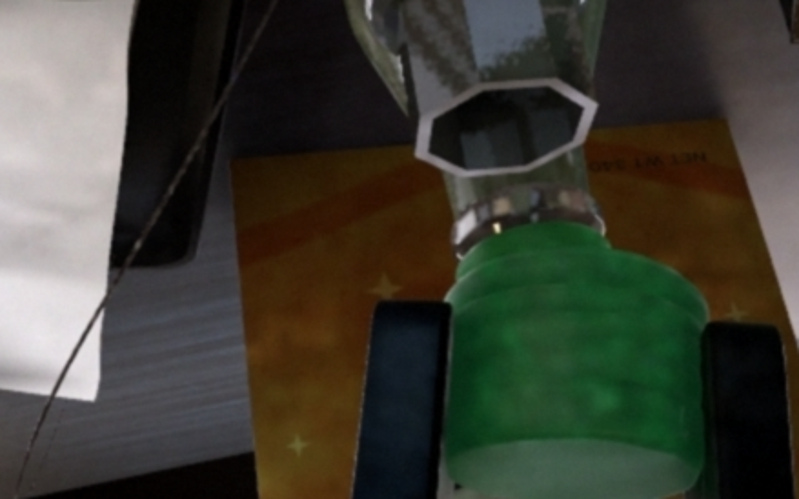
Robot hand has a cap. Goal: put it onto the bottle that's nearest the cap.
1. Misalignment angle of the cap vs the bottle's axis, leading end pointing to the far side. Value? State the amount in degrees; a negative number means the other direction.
3

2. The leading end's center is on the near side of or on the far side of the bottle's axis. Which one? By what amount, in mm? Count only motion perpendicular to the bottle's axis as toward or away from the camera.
2.4 mm to the near side

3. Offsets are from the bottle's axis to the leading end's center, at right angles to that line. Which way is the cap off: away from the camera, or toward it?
toward
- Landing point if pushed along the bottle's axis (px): (535, 112)
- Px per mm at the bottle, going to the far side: 4.7
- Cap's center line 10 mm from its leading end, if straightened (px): (596, 391)
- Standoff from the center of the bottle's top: 21.4 mm

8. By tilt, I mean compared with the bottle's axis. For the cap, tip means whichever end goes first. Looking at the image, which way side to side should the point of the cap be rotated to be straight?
Left
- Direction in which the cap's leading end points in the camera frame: [0.03, -0.90, 0.43]
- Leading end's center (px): (575, 296)
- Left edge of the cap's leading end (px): (448, 297)

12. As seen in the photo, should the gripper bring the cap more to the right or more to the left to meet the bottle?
It should bring it more to the left.

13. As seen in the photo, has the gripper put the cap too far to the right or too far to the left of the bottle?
It has put it too far to the right.
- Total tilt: 13°
